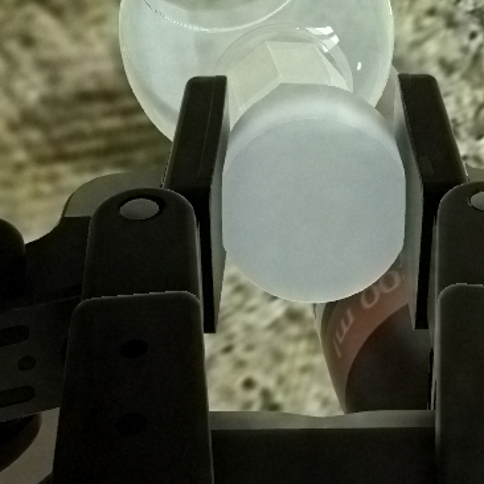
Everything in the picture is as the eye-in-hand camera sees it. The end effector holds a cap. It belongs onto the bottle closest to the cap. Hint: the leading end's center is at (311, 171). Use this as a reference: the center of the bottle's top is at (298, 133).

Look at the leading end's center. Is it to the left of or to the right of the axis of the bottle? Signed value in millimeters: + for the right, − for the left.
-0.2

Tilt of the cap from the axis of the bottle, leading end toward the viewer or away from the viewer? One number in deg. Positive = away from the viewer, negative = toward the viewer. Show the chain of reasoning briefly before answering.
Leading end at (311, 171)
10 mm back along its center line: (312, 193)
If it were straight, that would be at (324, 203)
The difference has a component of 12.8 px toward the viewer
At about 5.68 px/mm, that's 12.8 / 5.68 = 2.3 mm
Its rear end leans asin(2.3 / 10) = 13° that way, so its leading end points away from the viewer
Answer: 13

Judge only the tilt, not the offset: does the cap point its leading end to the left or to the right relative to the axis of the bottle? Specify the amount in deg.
right, 6°

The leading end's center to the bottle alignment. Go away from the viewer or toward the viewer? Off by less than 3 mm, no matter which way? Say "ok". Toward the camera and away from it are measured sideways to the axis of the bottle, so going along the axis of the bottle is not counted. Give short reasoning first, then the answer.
Leading end at (311, 171), bottle at (298, 133)
Gap along the axis ≈ 16.8 mm
Pushed straight on, it lands at (293, 124)
Its miss has a component of 10.3 px toward the viewer
Scale that way ≈ 5.02 px/mm
Offset = 10.3 / 5.02 = 2.1 mm
Answer: ok
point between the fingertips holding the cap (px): (311, 129)
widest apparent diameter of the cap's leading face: 181 px
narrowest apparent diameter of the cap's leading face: 172 px
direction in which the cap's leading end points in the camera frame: [-0.03, -0.18, 0.98]
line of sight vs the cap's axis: 19°
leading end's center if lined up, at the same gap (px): (316, 180)
